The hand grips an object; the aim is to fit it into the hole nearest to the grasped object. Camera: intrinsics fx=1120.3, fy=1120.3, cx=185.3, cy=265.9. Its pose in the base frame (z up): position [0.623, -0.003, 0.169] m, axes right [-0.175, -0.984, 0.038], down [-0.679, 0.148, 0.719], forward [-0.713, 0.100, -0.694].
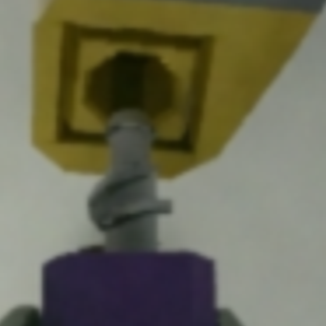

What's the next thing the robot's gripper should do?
Tilt the object's tail end 24° closer to the camera, pivoting on its leading end. Then guide it straight in.
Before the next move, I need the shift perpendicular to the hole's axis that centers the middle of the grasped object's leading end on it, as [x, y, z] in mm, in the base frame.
[0.2, -0.3, 0.0]
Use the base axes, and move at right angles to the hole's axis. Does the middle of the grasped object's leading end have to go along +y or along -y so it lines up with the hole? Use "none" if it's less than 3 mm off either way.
none
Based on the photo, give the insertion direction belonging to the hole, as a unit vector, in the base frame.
[0.00, 0.00, -1.00]
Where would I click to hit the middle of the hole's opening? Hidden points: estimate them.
(132, 92)
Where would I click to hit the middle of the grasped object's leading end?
(130, 116)
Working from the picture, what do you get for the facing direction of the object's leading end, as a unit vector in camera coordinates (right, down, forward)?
[-0.02, -0.94, 0.34]
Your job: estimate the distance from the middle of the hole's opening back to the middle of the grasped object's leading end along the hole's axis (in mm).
5 mm
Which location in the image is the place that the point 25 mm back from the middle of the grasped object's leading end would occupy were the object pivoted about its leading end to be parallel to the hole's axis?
(130, 247)
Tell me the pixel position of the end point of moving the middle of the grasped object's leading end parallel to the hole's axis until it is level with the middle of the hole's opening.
(130, 93)
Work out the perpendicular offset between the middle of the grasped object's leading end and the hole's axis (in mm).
0 mm
